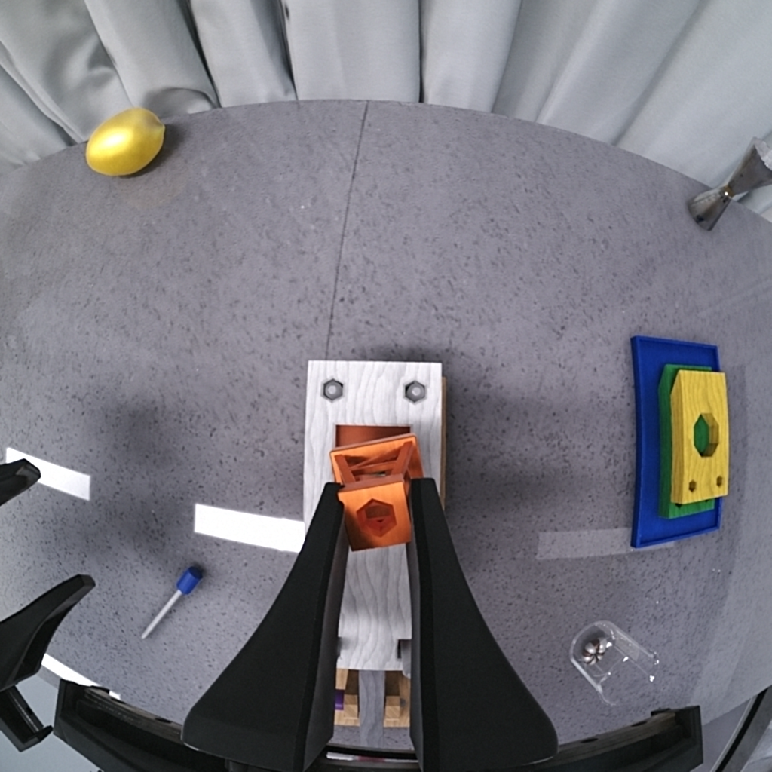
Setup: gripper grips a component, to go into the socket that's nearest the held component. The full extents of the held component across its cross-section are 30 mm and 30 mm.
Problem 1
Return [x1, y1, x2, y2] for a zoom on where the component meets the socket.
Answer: [290, 400, 470, 580]
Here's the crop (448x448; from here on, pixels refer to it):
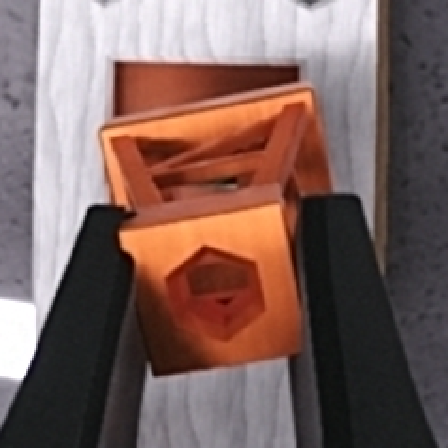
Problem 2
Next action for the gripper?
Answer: Tilt the component's tail end 8° toward the top of the picture, pivoting on its leading end. Turn it 12° clockwise, as seen from its tail end. Move the component 4 mm to the left and 5 mm toward the top of the picture. Then push it straight in.
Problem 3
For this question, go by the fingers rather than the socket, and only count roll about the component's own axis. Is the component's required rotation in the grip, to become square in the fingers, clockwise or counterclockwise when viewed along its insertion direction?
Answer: Clockwise
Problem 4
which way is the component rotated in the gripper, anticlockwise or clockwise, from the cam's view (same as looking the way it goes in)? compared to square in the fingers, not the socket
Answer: anticlockwise
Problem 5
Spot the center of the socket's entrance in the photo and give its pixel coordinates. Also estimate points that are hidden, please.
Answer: (204, 157)
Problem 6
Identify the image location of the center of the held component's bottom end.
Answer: (227, 200)
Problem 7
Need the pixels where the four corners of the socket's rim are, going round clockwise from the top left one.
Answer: (109, 56), (304, 61), (300, 255), (104, 249)
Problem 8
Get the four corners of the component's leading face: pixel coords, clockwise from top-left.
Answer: (105, 118), (310, 79), (347, 276), (148, 311)
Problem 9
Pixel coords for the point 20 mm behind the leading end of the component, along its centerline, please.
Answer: (222, 238)
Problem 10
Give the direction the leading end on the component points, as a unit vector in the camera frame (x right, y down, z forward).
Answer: [0.02, 0.01, 1.00]
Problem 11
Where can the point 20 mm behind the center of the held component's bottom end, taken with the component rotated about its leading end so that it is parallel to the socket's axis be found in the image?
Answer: (226, 217)
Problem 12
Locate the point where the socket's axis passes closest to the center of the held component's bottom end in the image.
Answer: (200, 164)
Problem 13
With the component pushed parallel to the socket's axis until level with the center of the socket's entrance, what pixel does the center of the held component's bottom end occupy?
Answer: (228, 188)
